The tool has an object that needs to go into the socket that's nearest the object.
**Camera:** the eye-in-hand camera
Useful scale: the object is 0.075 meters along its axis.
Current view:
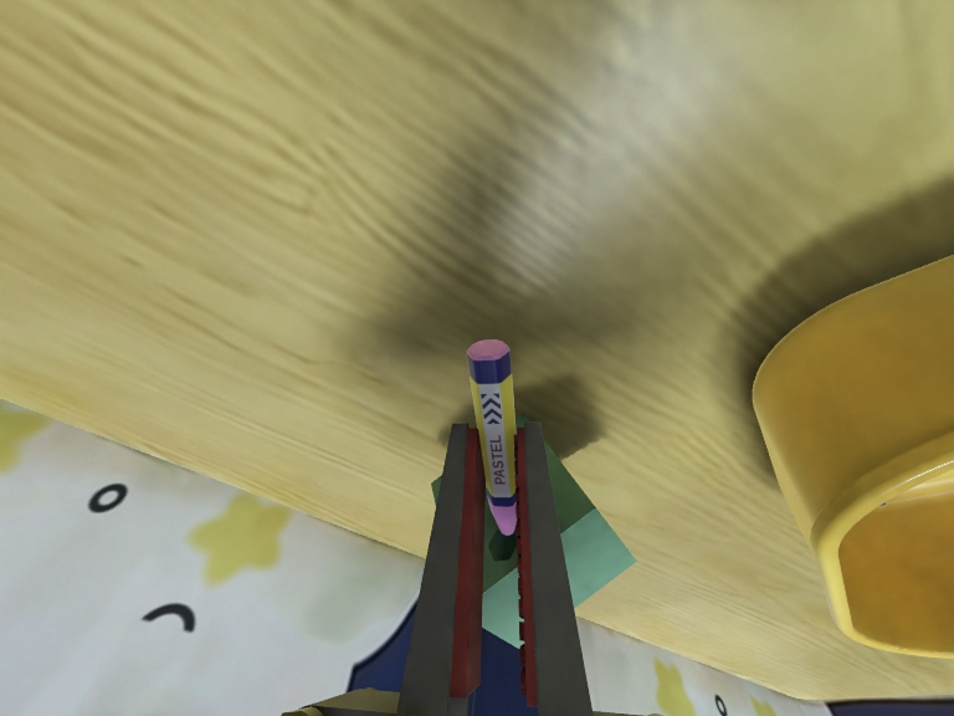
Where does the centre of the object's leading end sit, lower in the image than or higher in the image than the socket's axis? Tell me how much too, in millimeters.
4.9 mm higher
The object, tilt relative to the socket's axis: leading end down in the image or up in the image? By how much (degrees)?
23 deg down
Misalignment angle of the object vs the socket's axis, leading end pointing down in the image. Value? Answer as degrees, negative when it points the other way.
23
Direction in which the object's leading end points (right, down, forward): [0.11, 0.88, 0.47]
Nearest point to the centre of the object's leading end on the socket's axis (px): [498, 540]
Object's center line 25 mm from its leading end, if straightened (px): [470, 495]
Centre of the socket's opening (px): [502, 544]
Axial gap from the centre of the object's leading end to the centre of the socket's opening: 3.3 mm
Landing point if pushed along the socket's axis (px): [512, 533]
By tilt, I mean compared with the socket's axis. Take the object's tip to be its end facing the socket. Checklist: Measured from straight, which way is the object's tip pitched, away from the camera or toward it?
The tip is pitched 14° away from the camera.
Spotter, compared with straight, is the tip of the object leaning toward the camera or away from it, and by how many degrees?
Away from the camera, 14°
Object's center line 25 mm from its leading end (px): [502, 481]
